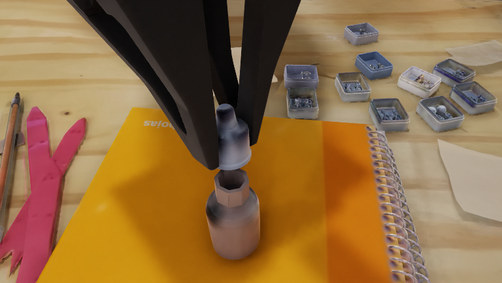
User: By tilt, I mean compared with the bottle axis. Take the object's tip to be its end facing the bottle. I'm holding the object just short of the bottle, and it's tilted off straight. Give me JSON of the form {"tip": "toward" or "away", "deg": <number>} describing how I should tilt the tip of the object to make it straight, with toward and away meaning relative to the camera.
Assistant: {"tip": "away", "deg": 4.0}

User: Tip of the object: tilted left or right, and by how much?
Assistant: Right by 2.4°

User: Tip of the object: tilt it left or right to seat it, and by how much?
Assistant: Left by 2.4°

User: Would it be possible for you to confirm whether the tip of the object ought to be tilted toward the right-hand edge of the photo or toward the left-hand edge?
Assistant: It ought to be tilted toward the left-hand edge.

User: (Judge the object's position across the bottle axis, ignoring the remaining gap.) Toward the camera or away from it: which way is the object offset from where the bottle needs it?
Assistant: Away

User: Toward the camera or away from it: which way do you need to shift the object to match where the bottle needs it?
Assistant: Toward

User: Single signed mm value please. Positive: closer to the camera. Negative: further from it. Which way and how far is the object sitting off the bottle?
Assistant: -10
